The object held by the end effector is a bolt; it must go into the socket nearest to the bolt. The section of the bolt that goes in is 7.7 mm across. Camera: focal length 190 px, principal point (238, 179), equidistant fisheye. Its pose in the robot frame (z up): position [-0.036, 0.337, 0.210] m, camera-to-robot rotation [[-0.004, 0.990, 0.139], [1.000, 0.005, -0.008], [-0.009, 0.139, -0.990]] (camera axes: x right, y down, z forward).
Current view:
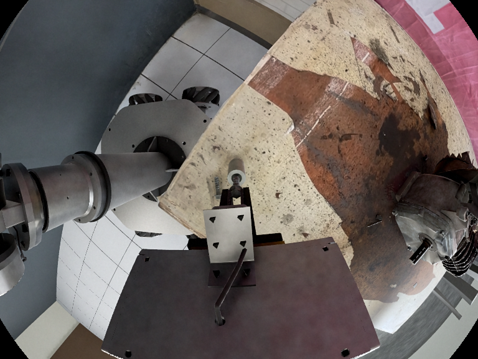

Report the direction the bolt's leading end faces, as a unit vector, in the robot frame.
[-0.32, -0.01, -0.95]
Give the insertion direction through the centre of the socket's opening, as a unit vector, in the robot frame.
[-0.29, -0.03, -0.96]
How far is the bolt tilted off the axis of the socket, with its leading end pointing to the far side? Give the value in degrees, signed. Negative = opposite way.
-1
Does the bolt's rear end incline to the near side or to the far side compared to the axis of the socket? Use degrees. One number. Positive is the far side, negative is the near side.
1
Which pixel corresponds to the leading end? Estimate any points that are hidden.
(236, 178)
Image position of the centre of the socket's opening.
(236, 178)
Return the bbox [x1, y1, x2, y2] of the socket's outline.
[231, 173, 241, 183]
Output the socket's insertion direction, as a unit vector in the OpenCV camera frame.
[-0.02, -0.42, 0.91]
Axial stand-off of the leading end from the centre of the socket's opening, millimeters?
Can't tell exactly at this size: roughly 0 to 13 mm. A closer look would help.
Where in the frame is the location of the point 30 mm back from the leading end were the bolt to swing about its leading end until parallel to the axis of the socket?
(236, 190)
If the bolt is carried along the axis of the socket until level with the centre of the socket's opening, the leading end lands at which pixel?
(236, 178)
